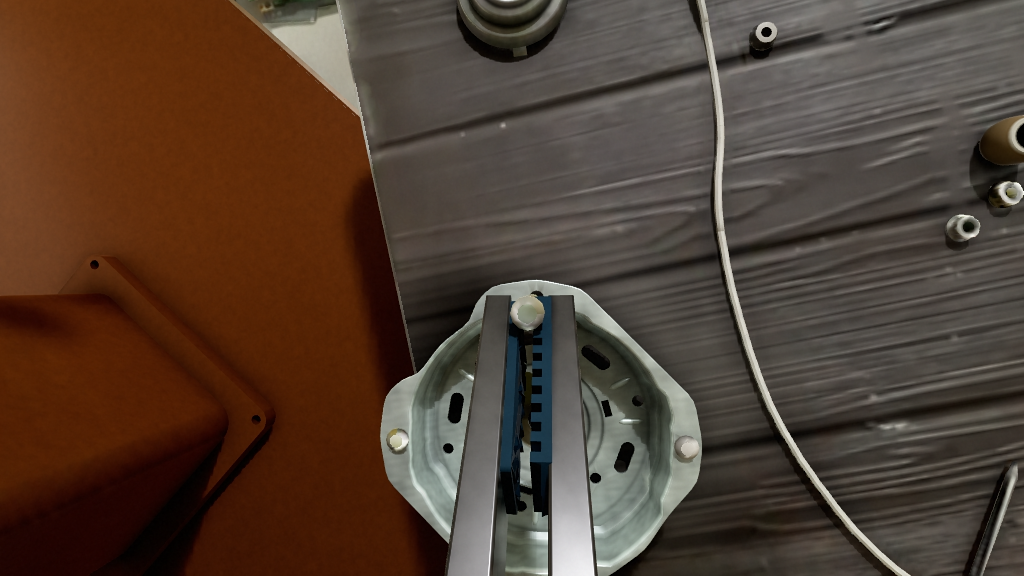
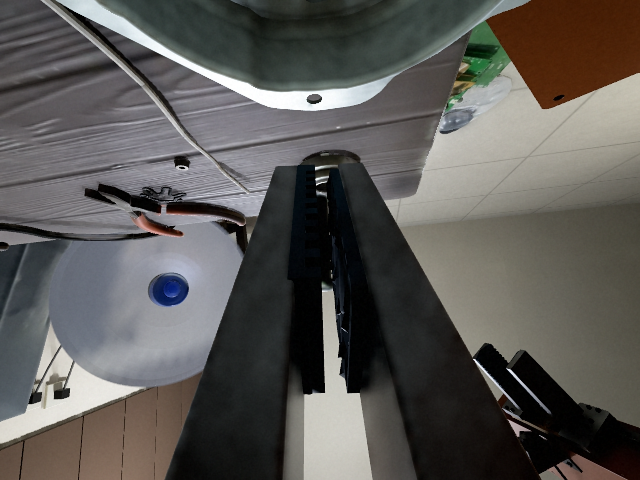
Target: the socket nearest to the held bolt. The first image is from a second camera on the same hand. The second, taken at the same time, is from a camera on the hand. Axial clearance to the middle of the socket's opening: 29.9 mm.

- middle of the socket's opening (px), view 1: (536, 297)
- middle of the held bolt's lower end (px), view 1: (532, 301)
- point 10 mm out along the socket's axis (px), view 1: (534, 298)
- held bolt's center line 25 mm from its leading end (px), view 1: (527, 313)
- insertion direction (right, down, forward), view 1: [0.10, -0.01, 1.00]
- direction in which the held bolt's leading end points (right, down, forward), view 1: [0.08, -0.07, 0.99]
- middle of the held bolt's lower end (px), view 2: (319, 195)
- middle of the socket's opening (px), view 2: (314, 99)
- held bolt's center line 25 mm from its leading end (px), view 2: (323, 286)
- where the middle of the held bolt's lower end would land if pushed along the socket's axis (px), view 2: (313, 98)
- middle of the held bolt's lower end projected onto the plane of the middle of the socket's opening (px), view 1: (537, 298)
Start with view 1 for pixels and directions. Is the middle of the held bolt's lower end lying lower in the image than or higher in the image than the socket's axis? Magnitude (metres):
0.000 m
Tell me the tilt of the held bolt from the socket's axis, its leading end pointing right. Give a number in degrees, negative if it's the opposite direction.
-1
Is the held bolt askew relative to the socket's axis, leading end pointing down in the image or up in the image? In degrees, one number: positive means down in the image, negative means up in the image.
-3
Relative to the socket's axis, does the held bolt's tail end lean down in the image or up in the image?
down
